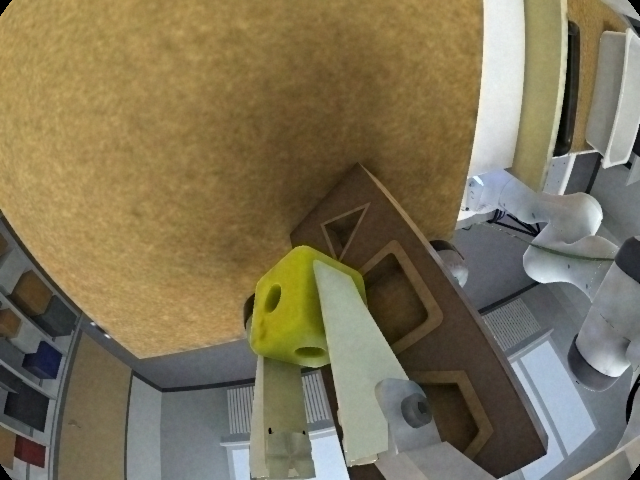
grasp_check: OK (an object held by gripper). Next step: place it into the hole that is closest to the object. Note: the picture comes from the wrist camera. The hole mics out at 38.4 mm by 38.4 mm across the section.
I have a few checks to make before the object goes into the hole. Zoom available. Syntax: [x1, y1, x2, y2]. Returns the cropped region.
[250, 160, 530, 440]
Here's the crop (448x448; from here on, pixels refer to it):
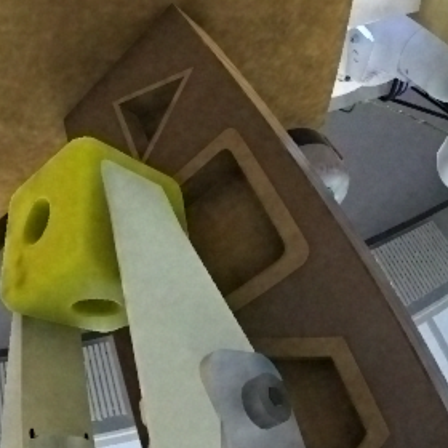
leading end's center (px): (145, 260)
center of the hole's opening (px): (202, 236)
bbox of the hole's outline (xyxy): [136, 144, 289, 330]
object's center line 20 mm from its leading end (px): (86, 240)
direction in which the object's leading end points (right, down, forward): [0.77, 0.42, 0.48]
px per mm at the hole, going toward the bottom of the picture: 3.7
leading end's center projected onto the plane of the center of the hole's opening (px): (164, 266)
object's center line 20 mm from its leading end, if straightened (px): (89, 242)
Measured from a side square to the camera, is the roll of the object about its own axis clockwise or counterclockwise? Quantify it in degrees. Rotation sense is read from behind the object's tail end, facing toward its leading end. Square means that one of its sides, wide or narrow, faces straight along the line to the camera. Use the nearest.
34 degrees counterclockwise
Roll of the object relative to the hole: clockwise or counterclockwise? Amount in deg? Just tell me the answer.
12 degrees clockwise
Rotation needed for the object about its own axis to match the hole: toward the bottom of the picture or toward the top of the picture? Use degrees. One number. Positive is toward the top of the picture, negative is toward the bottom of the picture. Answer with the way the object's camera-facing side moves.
12
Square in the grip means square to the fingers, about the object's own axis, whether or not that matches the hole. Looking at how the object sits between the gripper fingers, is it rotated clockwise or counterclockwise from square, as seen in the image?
Clockwise
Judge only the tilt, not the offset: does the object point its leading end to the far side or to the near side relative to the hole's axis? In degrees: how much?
5 degrees to the near side
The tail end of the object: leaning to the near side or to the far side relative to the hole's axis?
far side
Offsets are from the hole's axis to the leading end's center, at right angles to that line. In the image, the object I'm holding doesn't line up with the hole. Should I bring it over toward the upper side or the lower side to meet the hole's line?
upper
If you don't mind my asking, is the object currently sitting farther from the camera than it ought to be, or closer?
farther
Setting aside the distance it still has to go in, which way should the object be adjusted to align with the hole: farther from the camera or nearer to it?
Nearer
